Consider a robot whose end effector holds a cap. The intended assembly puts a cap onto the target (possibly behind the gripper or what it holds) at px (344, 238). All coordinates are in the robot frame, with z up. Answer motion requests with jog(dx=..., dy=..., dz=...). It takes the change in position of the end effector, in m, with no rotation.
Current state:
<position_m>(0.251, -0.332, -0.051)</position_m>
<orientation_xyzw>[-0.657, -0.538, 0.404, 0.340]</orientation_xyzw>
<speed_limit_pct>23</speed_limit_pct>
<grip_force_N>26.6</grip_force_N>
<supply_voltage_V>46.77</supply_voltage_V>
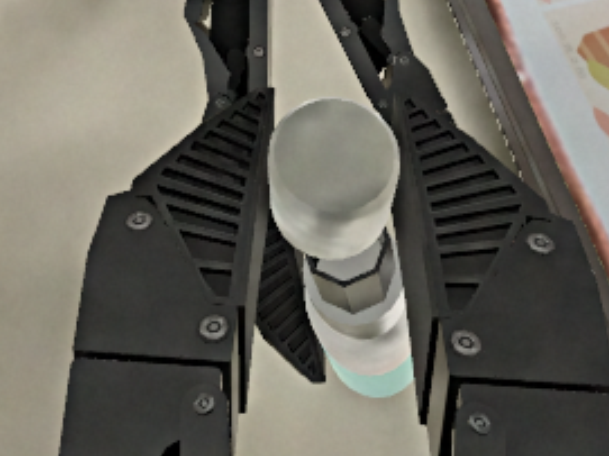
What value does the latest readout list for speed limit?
23%
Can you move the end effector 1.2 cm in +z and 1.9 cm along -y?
jog(dx=0.000, dy=-0.019, dz=0.012)
